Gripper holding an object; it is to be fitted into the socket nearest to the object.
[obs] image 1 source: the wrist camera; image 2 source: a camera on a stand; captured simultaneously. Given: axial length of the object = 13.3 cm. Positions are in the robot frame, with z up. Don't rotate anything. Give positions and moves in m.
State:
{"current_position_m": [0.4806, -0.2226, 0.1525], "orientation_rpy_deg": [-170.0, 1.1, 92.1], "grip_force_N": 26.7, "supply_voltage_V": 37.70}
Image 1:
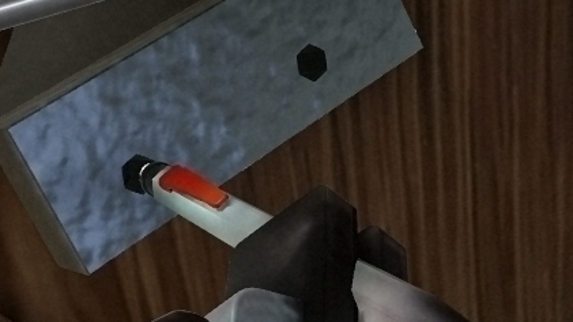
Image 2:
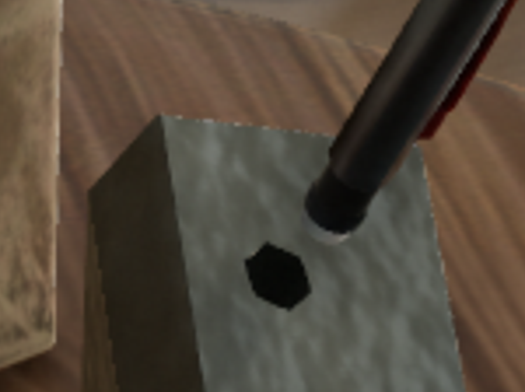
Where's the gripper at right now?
[0.4806, -0.2226, 0.1525]
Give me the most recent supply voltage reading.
37.70 V
